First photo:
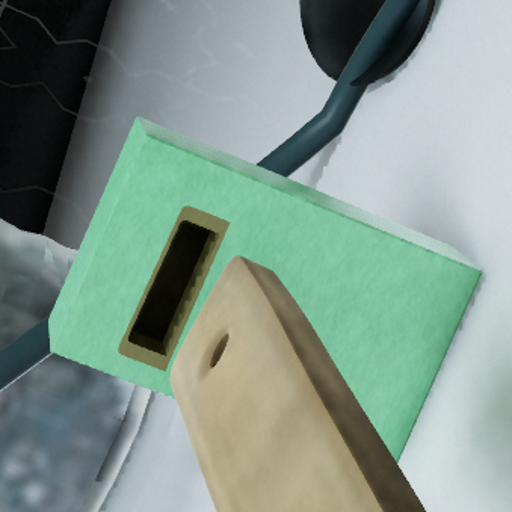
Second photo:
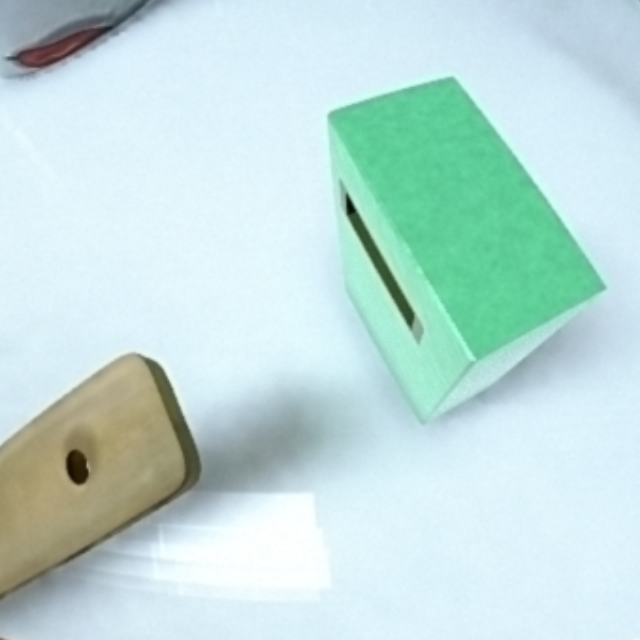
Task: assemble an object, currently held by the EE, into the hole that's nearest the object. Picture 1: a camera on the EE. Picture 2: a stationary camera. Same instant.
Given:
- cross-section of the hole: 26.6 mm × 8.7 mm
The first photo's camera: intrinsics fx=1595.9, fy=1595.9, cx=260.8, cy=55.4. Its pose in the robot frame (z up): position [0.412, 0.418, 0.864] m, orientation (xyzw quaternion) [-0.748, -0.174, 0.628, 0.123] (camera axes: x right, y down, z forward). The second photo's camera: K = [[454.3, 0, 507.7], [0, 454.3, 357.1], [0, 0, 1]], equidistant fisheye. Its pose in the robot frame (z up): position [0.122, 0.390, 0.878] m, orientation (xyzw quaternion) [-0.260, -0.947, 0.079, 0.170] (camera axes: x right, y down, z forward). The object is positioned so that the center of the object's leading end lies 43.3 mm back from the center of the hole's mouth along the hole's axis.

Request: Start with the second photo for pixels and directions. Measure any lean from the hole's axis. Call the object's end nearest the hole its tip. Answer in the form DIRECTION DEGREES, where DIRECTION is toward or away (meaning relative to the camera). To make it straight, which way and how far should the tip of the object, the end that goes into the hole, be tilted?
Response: away 2
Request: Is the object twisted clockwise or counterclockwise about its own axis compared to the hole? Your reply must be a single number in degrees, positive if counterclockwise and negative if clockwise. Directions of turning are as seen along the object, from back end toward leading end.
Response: -4
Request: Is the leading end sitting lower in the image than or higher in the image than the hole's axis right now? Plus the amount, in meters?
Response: 0.0060 m lower
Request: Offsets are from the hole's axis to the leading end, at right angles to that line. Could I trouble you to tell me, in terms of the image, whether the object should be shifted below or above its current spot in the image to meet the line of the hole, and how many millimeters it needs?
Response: Above, 6.0 mm
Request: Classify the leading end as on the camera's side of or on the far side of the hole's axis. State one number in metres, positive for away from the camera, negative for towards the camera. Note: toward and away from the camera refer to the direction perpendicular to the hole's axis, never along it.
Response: -0.0017
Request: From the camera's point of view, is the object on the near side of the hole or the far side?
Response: The near side.
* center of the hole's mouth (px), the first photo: (173, 287)
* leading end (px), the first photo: (215, 318)
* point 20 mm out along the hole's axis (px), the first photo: (183, 314)
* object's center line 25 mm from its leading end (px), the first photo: (238, 365)
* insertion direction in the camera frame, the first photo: [-0.15, -0.10, 0.98]
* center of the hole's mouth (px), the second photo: (377, 259)
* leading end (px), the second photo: (174, 409)
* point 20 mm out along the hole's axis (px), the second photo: (273, 310)
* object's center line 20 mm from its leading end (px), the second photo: (93, 460)
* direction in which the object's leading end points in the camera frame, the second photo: [0.82, -0.46, 0.33]
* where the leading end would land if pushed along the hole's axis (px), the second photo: (393, 289)
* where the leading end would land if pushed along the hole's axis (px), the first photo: (189, 259)
